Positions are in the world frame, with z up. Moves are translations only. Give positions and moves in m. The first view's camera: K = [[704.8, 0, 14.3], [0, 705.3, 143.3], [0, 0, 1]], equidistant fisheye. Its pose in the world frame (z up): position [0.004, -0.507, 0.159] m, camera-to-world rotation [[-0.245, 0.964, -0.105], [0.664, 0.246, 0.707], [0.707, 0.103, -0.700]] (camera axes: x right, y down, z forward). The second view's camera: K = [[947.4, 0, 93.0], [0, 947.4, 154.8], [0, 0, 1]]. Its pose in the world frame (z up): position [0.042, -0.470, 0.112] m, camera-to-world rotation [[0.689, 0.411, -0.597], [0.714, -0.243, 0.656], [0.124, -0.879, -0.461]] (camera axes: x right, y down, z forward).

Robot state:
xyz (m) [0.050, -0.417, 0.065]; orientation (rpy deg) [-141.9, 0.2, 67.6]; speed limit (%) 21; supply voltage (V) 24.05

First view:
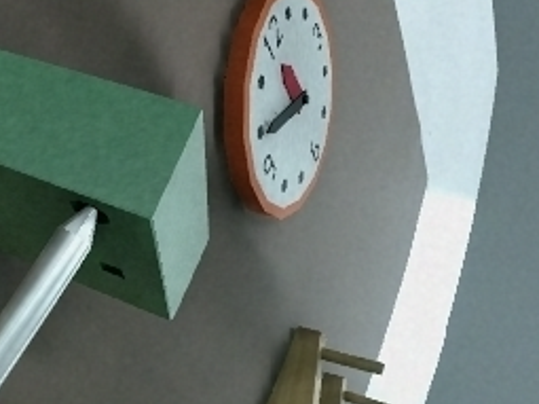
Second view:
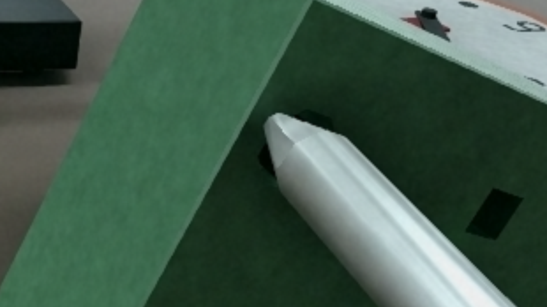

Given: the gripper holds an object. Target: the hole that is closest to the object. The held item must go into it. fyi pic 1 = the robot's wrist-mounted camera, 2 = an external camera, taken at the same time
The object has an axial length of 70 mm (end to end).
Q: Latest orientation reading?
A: [-141.9, 0.2, 67.6]
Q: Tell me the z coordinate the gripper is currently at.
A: 0.065
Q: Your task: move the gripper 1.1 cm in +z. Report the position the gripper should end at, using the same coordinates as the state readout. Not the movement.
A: [0.050, -0.417, 0.076]
